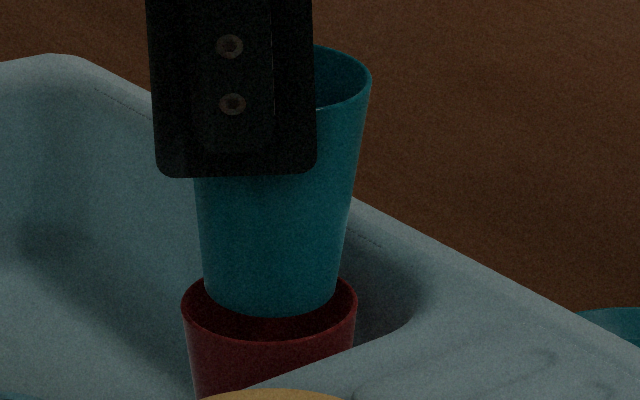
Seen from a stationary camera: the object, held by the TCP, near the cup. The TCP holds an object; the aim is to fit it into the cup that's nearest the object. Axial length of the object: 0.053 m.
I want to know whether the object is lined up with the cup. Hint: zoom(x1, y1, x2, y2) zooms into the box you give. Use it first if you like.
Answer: zoom(90, 60, 380, 350)
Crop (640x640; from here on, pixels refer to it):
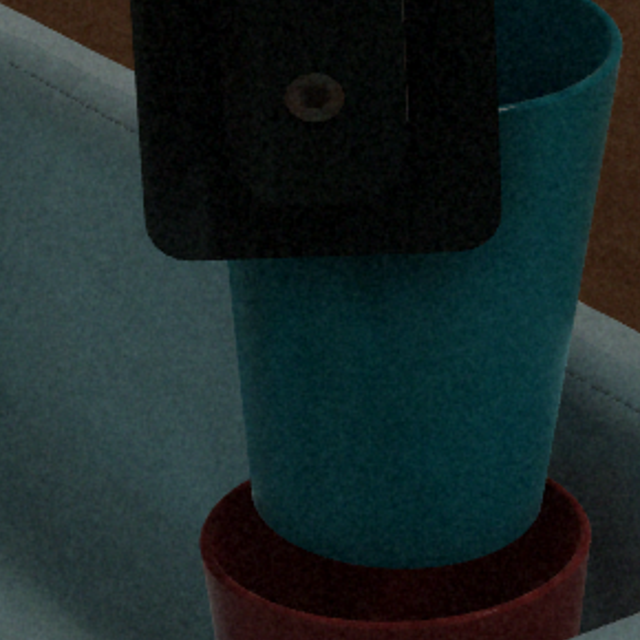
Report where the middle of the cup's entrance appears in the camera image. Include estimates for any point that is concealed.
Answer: (395, 530)
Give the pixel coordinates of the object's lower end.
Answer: (397, 493)
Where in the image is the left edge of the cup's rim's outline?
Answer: (210, 534)
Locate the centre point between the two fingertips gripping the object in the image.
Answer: (330, 141)
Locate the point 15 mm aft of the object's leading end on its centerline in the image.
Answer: (401, 369)
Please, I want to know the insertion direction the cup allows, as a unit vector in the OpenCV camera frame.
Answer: [0.01, 0.91, 0.41]
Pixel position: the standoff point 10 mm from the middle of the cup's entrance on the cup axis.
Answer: (393, 445)
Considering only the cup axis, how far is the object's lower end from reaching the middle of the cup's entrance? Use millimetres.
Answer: 3.3 mm
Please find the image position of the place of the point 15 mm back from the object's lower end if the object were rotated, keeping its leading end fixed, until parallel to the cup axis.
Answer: (394, 366)
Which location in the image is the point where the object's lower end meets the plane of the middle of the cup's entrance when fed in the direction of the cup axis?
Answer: (397, 521)
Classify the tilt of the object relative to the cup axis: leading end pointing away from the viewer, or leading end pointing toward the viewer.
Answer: Away
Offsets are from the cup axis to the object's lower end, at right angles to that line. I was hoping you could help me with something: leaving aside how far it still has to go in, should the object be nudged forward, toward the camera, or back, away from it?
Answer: forward
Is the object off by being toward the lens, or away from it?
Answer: Away from the lens, 2.0 mm.
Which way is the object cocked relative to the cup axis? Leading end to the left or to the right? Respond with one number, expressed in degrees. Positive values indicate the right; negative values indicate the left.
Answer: -3
